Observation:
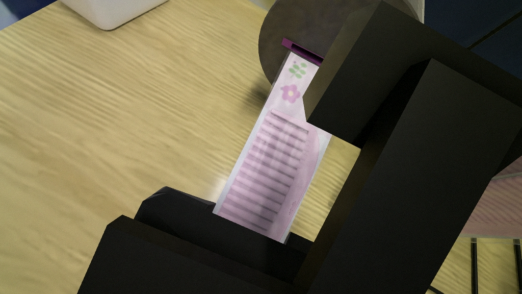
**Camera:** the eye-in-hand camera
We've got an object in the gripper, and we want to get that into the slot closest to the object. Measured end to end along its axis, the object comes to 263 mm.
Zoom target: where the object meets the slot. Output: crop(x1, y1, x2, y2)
crop(180, 0, 440, 260)
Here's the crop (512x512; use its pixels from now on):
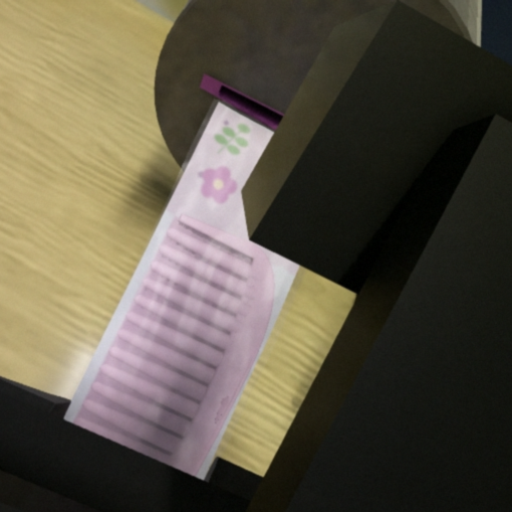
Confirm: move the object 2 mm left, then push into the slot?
Not yet. That move goes the wrong way. Swing the object's tail end 5° right and 20° to the near side, pivoting on its leading end. Shift the object 2 mm right. Then guide it straight in.
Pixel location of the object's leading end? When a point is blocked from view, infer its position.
(285, 133)
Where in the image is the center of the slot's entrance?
(291, 128)
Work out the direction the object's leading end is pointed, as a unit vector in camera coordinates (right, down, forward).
[0.42, -0.90, 0.10]
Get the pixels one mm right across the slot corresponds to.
2.5
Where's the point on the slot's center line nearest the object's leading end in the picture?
(289, 134)
